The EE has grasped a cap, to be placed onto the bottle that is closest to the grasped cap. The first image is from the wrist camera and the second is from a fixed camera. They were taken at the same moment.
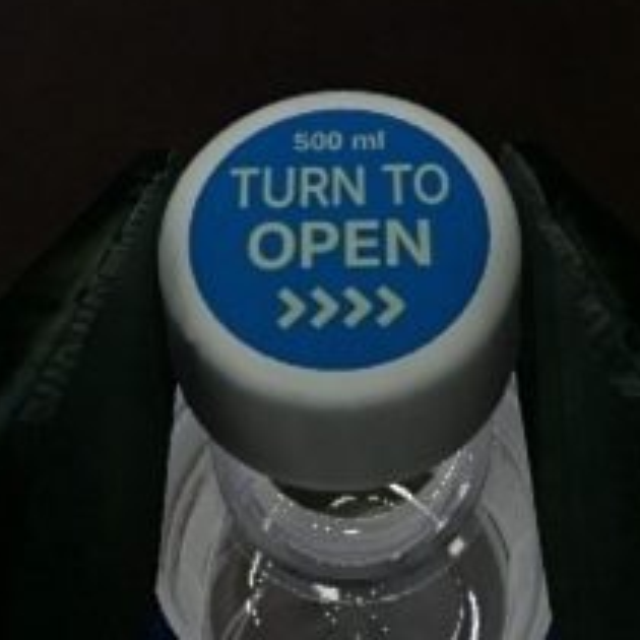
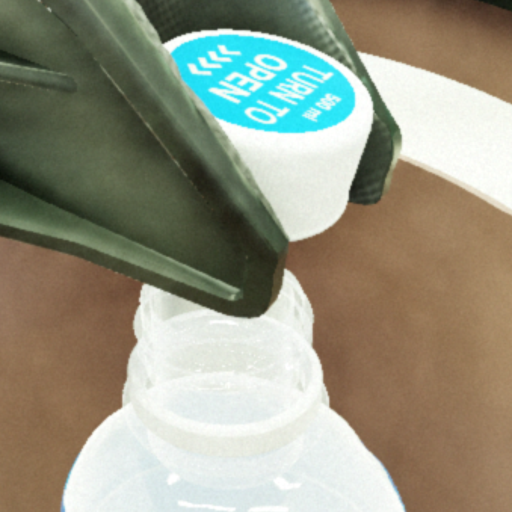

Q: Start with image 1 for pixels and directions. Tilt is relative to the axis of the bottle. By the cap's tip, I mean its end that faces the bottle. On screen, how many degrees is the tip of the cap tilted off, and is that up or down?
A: 14°, down
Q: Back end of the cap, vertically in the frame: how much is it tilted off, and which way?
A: 14°, up
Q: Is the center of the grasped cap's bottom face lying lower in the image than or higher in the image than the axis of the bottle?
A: higher
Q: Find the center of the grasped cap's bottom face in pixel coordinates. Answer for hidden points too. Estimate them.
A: (344, 321)
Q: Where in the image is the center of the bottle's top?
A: (350, 403)
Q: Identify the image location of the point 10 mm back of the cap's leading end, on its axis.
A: (340, 262)
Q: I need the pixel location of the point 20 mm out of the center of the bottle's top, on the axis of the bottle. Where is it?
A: (347, 352)
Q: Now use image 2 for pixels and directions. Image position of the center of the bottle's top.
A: (220, 293)
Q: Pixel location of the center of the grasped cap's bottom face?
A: (234, 171)
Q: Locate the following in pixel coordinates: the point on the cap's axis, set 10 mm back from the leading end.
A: (250, 111)
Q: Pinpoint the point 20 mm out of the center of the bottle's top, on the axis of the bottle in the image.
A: (219, 179)
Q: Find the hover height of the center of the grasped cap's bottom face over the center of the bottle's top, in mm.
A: 21.8 mm
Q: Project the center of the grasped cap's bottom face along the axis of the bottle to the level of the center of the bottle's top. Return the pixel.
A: (234, 297)
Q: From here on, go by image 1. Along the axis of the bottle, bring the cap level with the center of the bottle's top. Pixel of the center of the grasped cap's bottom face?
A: (348, 380)
